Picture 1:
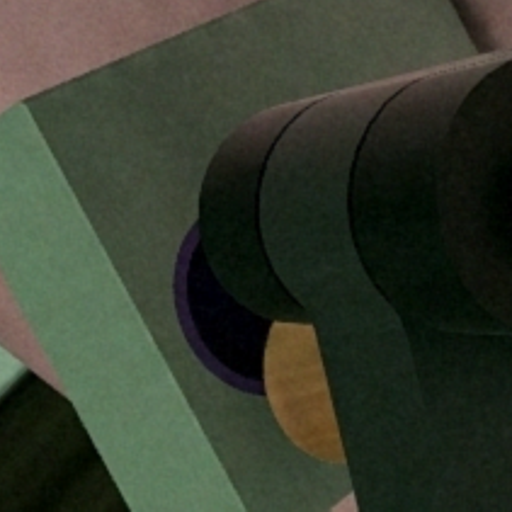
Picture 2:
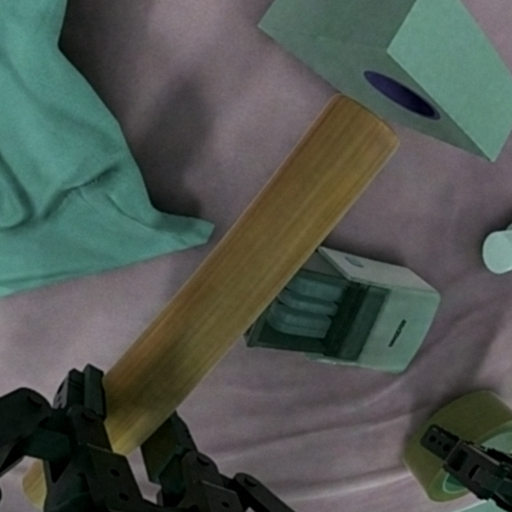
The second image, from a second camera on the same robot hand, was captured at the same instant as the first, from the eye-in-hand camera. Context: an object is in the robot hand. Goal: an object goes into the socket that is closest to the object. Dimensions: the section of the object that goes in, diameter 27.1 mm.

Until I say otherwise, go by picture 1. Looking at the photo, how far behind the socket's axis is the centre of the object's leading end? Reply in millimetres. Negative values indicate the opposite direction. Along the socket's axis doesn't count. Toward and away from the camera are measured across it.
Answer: -4
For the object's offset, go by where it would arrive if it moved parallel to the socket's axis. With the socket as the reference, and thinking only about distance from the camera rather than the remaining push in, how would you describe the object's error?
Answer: Closer to the camera than the target
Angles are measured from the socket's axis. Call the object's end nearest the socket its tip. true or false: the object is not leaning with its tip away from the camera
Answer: true
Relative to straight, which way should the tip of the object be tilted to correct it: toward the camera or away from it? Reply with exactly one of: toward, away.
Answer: away
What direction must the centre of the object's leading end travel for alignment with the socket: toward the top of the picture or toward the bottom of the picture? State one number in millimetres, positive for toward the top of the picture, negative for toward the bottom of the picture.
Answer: 15
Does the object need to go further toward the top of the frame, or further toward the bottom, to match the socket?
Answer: Further toward the top
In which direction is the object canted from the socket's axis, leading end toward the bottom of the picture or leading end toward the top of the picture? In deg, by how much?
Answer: up, 3.6 deg
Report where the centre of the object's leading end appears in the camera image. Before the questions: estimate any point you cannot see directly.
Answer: (331, 372)
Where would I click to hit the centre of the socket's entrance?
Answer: (266, 292)
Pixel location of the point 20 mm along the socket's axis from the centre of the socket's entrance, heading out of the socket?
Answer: (337, 263)
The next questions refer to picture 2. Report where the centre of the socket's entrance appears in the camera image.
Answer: (401, 96)
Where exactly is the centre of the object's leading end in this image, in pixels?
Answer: (369, 116)
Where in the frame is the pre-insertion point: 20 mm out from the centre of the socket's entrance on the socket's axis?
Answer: (373, 142)
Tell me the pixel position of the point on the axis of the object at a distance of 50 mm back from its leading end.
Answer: (274, 236)
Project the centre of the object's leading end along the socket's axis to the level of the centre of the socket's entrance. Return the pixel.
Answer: (392, 79)
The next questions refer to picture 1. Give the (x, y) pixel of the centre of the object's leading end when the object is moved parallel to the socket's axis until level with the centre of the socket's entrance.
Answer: (278, 390)
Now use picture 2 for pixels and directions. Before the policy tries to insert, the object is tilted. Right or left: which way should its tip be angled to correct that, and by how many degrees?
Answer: Left, 5.6 degrees
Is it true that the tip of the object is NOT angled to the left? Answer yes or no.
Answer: yes
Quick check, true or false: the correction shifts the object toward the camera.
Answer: False
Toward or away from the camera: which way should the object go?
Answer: Away from the camera
